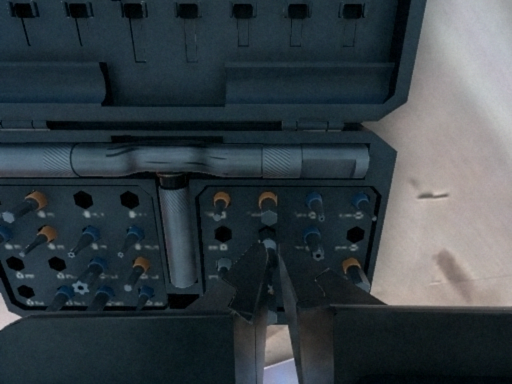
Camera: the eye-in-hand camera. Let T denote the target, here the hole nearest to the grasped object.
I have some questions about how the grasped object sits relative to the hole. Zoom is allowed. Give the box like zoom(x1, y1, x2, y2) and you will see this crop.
zoom(220, 200, 320, 300)
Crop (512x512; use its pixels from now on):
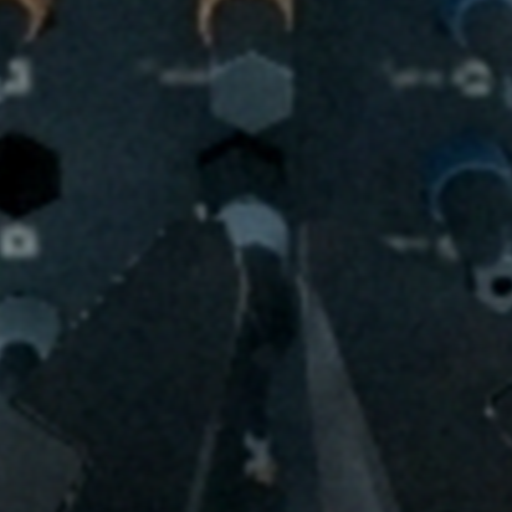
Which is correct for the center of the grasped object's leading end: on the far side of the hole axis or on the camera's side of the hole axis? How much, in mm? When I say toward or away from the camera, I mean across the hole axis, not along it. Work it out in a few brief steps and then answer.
Leading end at (237, 186), hole at (241, 176)
Gap along the axis ≈ 0.6 mm
Pushed straight in, it lands at (237, 182)
Its miss has a component of 5.8 px away from the camera
Scale that way ≈ 10.92 px/mm
Offset = 5.8 / 10.92 = 0.5 mm
Answer: far side, 0.5 mm
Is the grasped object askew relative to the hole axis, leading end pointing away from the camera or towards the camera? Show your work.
If it were straight, the grasped object would be seen about 31° from end-on
It's seen about 25° from end-on
Its back end leans 31 - 25 = 6° towards the camera, so its leading end points away from the camera
Answer: away
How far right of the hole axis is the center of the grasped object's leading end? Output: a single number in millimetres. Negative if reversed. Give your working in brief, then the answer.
Leading end at (237, 186), hole at (241, 176)
Gap along the axis ≈ 0.6 mm
Pushed straight in, it lands at (237, 182)
Its miss has a component of 4.7 px left
Scale that way ≈ 12.62 px/mm
Offset = 4.7 / 12.62 = 0.4 mm
Answer: -0.4
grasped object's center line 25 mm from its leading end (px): (264, 352)
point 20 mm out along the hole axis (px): (251, 331)
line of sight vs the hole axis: 31°
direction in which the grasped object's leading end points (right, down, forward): [-0.03, -0.27, 0.96]
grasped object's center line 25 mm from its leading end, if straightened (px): (248, 393)
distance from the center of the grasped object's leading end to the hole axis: 0.6 mm
